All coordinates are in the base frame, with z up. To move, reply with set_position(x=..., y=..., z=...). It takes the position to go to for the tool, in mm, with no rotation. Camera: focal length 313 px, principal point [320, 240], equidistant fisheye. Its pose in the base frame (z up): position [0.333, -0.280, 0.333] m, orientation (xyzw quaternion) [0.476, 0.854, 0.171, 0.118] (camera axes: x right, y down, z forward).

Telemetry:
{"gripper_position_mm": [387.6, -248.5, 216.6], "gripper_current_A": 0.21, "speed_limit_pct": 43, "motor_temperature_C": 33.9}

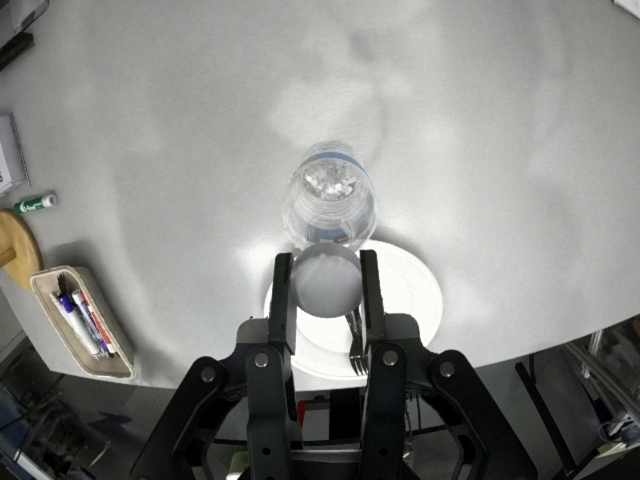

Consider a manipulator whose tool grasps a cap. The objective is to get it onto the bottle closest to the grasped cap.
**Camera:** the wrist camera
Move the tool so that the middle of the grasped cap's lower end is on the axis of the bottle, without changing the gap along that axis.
set_position(x=386.2, y=-249.2, z=216.6)
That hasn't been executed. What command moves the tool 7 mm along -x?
set_position(x=380.6, y=-248.5, z=216.6)
